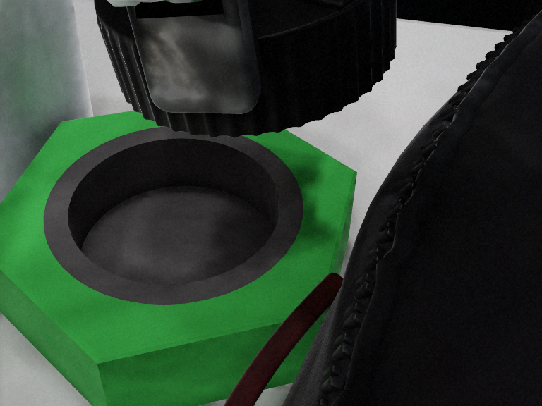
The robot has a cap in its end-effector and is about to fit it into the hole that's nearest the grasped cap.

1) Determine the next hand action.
Tilt the cap's upper end 8° to the right and 3° nearer to the camera, pivoting on its leading end. Move the cap 25.1 mm to the left and 24.2 mm further from the camera. Then slide it straight in.
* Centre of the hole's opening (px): (175, 203)
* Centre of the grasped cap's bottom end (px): (256, 56)
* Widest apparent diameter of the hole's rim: 212 px
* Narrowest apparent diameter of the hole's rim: 144 px
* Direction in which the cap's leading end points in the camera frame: [0.13, 0.75, 0.65]
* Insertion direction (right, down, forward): [-0.02, 0.73, 0.69]
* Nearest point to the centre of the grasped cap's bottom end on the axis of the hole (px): (156, 10)
